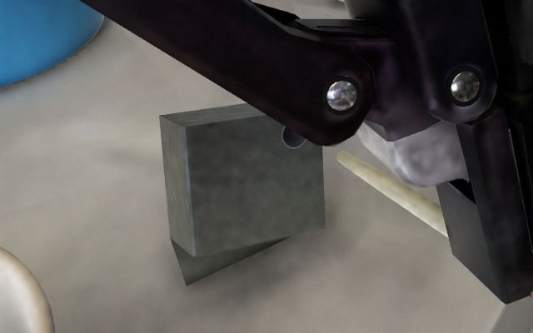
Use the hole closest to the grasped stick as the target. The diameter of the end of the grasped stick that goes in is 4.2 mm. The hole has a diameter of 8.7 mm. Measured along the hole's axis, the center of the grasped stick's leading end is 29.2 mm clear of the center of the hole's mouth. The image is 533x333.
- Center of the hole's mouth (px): (294, 134)
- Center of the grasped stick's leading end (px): (341, 156)
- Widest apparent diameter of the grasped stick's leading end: 12 px
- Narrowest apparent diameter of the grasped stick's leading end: 11 px
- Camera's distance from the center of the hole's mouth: 28.2 cm
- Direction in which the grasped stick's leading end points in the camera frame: [-0.22, -0.21, 0.95]
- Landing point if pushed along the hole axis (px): (296, 138)
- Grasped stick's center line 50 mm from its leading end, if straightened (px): (444, 196)

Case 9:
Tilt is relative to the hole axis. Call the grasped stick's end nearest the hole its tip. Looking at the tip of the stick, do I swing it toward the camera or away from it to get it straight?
Toward

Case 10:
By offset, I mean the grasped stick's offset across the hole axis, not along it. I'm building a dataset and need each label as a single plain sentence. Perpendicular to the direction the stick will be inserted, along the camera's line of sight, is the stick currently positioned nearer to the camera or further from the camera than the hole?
It is positioned further from the camera.

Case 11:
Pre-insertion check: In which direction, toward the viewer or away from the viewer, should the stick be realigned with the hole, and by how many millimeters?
Toward the viewer, 1 mm
